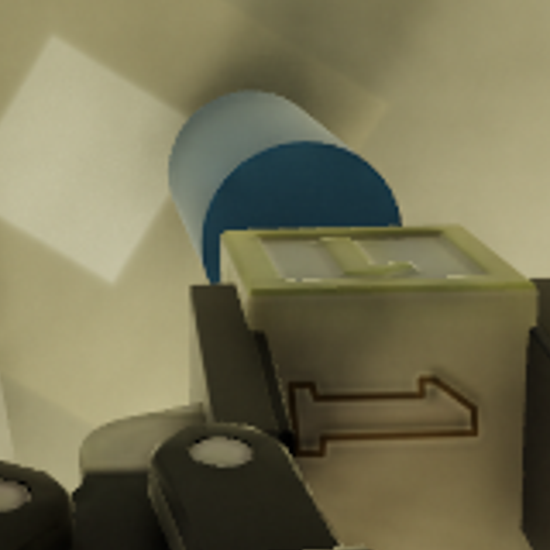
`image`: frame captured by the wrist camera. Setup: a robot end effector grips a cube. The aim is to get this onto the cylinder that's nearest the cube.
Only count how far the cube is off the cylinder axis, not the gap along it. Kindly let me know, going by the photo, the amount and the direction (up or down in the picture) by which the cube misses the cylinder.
Down, 6 mm
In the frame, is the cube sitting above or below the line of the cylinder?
Below
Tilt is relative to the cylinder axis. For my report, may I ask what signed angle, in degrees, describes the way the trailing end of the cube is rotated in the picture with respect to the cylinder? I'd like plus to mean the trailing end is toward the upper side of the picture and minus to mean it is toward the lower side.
+2°
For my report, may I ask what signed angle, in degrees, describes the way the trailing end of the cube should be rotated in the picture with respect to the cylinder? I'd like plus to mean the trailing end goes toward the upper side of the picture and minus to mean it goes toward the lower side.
-2°
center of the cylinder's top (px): [302, 242]
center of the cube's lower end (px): [342, 348]
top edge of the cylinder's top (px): [306, 140]
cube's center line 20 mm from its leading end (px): [375, 396]
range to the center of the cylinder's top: 21.9 cm
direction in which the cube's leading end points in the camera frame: [0.01, -0.21, 0.98]
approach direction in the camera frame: [-0.01, -0.24, 0.97]
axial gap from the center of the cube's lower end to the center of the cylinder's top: 34 mm
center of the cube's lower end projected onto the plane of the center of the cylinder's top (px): [297, 281]
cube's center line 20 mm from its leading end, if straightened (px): [378, 401]
